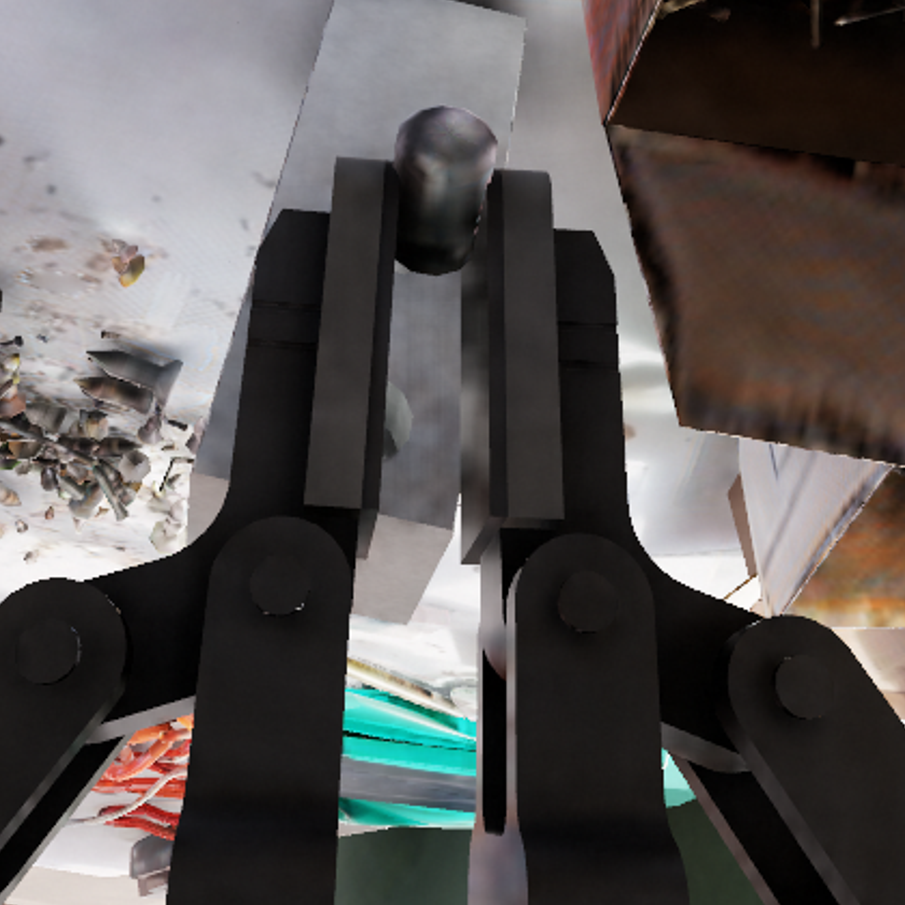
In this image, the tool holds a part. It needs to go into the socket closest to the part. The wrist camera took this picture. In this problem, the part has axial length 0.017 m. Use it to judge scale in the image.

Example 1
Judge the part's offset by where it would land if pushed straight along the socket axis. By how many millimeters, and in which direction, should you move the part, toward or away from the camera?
9.8 mm toward the camera
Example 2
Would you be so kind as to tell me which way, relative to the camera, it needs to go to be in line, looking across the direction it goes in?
Toward the camera
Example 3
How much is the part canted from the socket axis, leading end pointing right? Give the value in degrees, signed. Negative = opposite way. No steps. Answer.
5
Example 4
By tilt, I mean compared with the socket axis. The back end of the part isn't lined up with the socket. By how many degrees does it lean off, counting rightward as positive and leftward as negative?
-5°
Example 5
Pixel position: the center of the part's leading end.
[431, 237]
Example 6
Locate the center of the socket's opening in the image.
[362, 416]
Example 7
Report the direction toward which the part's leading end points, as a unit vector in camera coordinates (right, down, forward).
[-0.08, 0.58, 0.81]
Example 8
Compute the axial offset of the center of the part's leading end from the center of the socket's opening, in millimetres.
25.1
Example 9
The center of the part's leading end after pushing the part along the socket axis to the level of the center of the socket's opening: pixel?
[394, 355]
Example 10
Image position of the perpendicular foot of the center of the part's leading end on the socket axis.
[395, 303]
